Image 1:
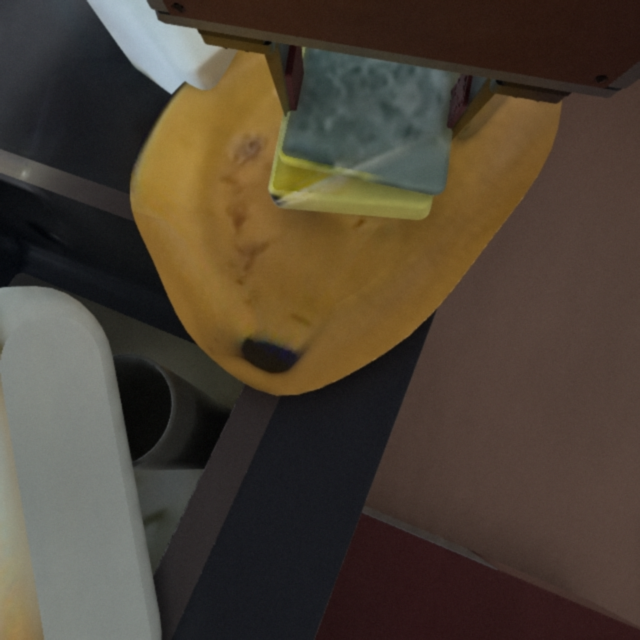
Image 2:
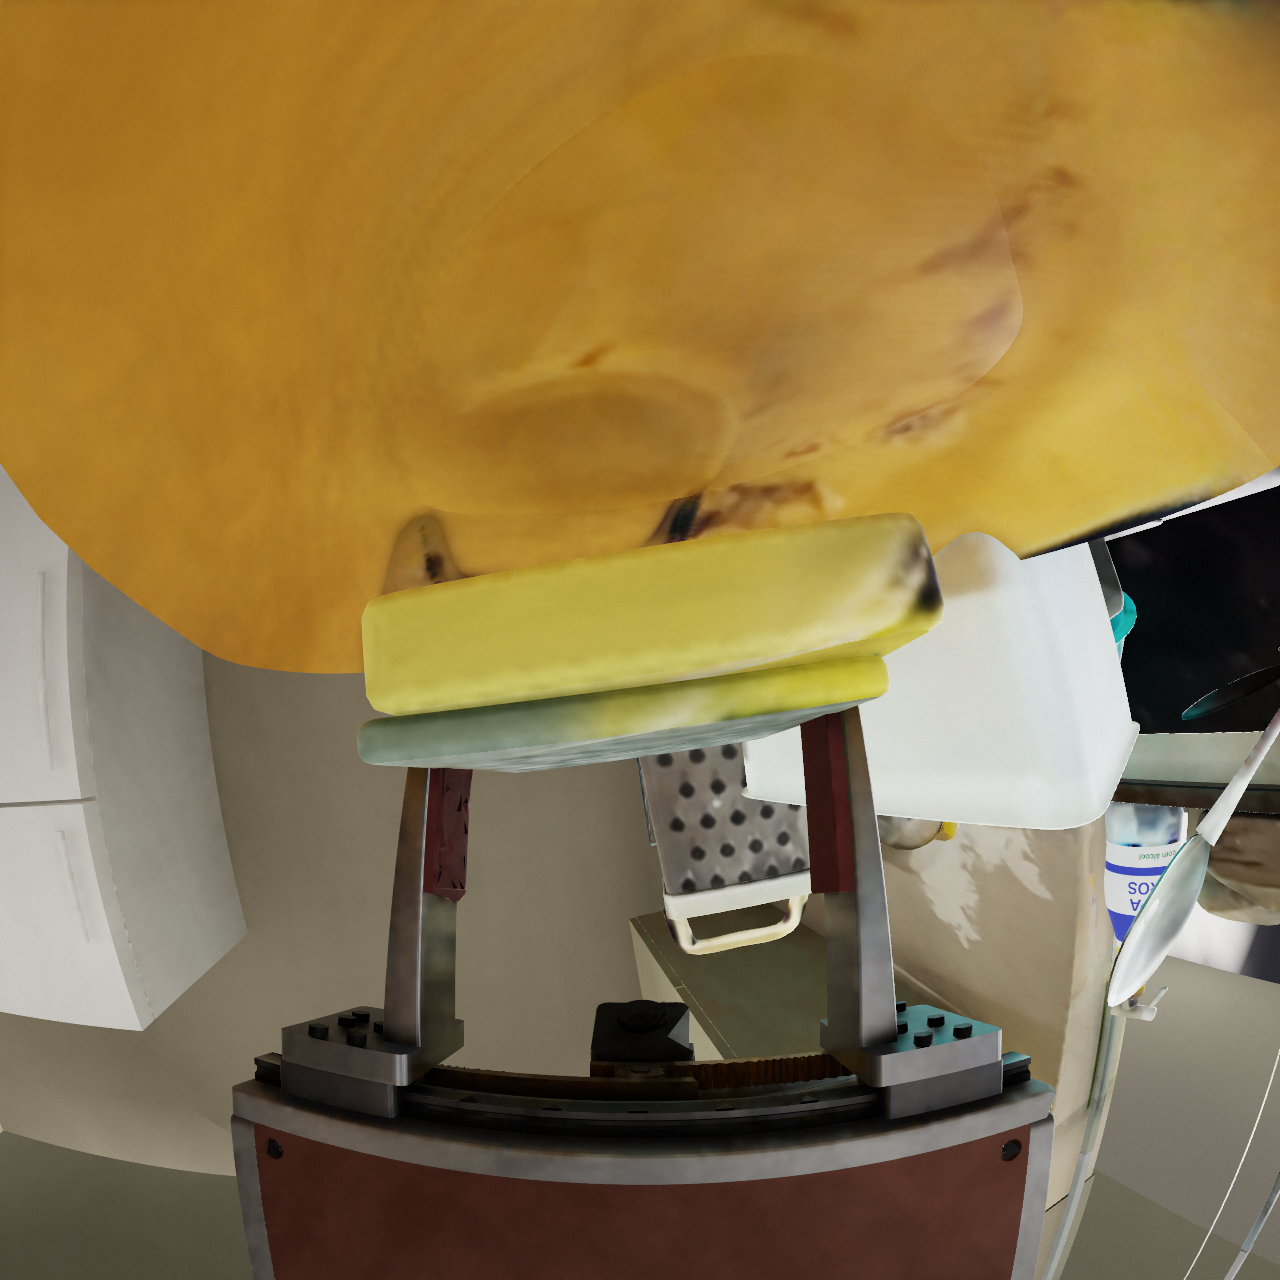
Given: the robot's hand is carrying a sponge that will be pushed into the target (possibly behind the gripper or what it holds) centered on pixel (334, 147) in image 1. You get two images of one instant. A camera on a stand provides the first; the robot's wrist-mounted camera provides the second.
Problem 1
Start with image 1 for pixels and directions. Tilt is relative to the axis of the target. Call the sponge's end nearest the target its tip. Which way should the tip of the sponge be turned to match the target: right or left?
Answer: Left
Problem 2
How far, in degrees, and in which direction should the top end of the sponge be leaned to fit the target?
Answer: 2° to the right
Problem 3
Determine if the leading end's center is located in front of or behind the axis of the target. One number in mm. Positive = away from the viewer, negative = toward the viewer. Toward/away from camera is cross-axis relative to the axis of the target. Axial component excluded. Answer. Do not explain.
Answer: 12.6
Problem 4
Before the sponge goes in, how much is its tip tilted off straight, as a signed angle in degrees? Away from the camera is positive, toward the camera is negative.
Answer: +7°
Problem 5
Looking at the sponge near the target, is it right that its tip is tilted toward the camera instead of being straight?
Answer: No
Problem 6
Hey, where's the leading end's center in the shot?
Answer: (366, 113)
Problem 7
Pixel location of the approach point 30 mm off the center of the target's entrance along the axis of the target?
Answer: (330, 106)
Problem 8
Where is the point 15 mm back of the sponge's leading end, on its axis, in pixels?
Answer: (365, 95)
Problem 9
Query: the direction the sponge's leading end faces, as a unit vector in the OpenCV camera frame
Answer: [0.12, 0.20, 0.97]
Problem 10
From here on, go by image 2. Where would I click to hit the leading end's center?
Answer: (643, 637)
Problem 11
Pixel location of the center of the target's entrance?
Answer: (714, 569)
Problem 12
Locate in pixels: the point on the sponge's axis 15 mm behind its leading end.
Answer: (653, 703)
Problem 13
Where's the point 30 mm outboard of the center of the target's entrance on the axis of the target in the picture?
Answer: (737, 718)
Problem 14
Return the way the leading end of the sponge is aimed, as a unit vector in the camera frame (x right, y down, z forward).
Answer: [-0.15, -0.97, 0.20]
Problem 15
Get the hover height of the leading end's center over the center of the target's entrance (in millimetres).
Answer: 10.1 mm
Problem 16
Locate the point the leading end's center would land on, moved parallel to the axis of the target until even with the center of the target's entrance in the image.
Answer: (636, 592)
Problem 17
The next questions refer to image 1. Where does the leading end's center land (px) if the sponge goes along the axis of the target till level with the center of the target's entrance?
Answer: (366, 127)
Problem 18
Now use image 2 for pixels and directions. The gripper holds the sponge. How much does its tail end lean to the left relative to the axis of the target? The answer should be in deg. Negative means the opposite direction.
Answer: -1
